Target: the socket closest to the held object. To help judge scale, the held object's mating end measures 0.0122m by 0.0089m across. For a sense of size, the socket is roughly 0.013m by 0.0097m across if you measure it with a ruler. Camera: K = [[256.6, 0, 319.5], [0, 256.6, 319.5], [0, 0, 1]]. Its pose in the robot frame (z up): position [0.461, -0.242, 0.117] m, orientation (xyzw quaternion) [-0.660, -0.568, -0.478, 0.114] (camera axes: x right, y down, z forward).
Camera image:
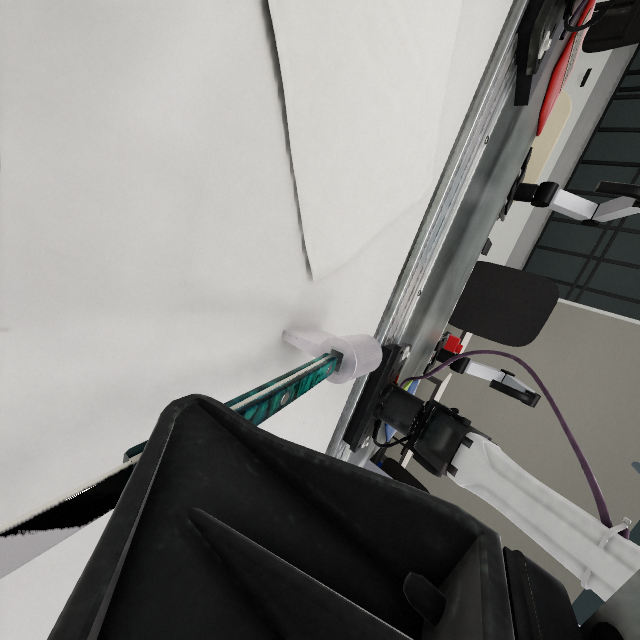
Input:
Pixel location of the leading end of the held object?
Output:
(331, 361)

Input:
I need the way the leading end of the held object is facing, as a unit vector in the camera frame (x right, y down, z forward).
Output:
[0.46, -0.10, 0.88]

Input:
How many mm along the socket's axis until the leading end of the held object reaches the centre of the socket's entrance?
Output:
2.6 mm

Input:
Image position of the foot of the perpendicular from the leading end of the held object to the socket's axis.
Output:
(332, 361)

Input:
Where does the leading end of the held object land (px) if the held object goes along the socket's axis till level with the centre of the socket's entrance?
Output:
(333, 361)

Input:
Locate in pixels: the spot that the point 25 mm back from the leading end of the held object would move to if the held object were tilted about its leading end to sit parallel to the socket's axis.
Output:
(307, 367)

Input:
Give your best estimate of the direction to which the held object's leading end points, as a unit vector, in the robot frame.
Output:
[0.31, 0.94, -0.15]

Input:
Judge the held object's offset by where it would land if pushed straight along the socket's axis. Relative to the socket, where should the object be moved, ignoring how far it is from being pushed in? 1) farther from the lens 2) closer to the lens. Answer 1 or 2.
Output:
2

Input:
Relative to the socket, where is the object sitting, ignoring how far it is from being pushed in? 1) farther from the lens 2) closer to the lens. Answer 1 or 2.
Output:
1

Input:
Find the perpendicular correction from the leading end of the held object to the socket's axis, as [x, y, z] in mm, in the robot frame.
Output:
[-1.1, 0.4, 1.0]

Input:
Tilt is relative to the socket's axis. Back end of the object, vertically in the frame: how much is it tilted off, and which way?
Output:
7°, down

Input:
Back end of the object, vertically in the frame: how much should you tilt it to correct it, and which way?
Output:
7°, up

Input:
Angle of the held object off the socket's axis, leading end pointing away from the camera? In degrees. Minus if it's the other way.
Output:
+5

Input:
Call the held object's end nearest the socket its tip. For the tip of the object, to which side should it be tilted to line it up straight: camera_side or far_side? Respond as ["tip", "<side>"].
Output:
["tip", "camera_side"]

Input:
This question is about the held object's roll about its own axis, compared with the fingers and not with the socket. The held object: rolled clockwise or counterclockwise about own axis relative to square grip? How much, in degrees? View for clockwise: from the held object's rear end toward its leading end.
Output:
3° counterclockwise

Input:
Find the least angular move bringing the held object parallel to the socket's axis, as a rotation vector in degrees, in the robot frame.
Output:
[8, -3, -3]
